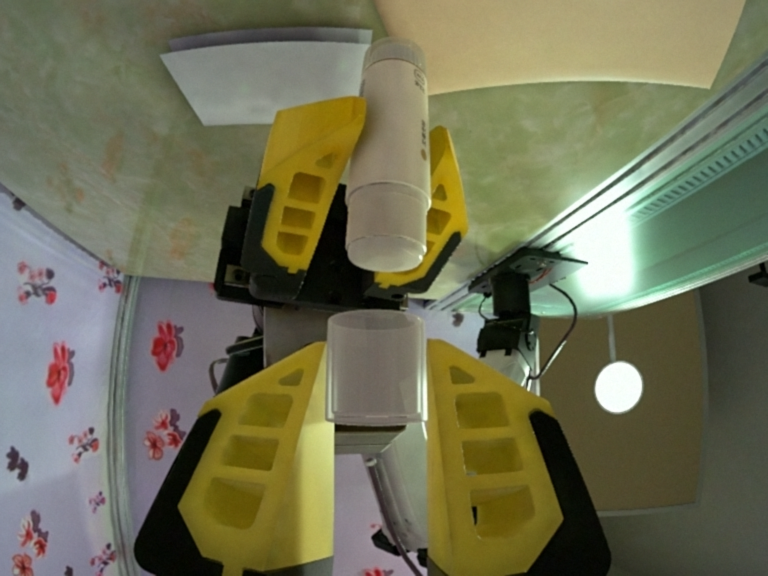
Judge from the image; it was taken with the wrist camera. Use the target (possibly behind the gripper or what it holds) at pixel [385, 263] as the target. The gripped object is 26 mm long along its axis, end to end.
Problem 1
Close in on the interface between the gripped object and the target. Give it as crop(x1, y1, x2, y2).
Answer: crop(260, 200, 520, 460)
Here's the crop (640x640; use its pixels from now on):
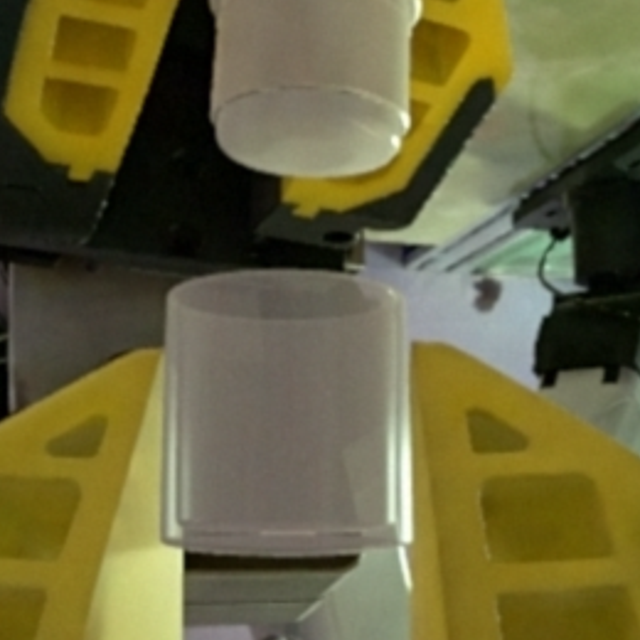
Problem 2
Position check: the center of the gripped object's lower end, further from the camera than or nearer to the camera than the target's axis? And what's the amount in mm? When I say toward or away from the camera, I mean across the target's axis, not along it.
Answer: 0.2 mm further
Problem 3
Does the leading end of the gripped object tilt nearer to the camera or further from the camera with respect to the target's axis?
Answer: Further
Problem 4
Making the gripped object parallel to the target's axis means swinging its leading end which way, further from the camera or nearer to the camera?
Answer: Nearer
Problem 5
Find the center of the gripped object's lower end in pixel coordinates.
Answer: (286, 298)
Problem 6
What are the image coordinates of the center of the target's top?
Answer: (309, 155)
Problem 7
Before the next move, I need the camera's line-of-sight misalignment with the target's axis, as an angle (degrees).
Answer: 70
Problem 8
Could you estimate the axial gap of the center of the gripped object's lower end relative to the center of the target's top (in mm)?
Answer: 16.2
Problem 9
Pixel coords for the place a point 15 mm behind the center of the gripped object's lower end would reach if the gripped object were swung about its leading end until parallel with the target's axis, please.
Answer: (281, 438)
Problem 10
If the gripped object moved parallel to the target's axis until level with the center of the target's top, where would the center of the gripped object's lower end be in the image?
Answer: (291, 155)
